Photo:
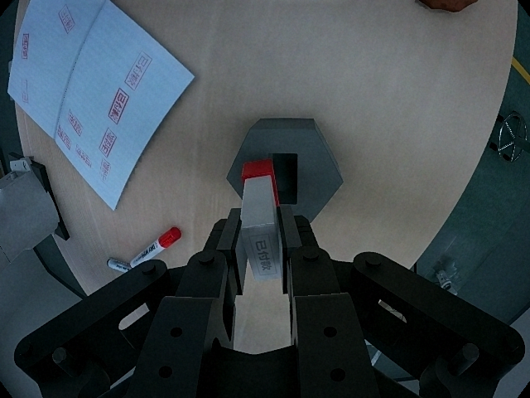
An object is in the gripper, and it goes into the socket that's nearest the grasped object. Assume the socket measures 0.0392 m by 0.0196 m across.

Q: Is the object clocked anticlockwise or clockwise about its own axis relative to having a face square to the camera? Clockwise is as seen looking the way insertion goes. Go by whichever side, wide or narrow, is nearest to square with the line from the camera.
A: Anticlockwise
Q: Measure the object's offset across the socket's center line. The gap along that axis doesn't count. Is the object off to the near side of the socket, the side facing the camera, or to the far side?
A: far
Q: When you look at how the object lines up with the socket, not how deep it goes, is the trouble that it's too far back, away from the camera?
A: Yes
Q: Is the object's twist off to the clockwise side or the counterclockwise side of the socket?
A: counterclockwise
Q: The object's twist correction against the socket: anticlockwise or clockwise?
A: The twist correction is clockwise.
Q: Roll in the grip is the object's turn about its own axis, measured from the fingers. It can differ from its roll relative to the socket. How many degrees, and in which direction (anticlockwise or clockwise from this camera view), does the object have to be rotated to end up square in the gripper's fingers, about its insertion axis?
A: 6.5°, clockwise
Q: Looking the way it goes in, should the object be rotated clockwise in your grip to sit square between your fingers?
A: Yes
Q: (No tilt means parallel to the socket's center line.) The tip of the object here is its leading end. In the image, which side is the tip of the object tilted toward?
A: Left
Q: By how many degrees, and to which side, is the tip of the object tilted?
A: 10.5° to the left
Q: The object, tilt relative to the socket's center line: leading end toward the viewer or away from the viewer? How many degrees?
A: Away, 3.2°
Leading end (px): [262, 185]
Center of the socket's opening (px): [283, 180]
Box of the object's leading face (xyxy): [243, 158, 279, 210]
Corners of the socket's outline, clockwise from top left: [267, 153], [297, 153], [296, 204], [270, 203]
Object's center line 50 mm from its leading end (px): [263, 233]
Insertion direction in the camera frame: [0.17, -0.51, 0.84]
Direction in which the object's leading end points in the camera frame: [-0.02, -0.51, 0.86]
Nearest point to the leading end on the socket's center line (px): [282, 183]
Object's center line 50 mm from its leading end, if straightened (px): [244, 232]
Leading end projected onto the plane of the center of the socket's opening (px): [264, 182]
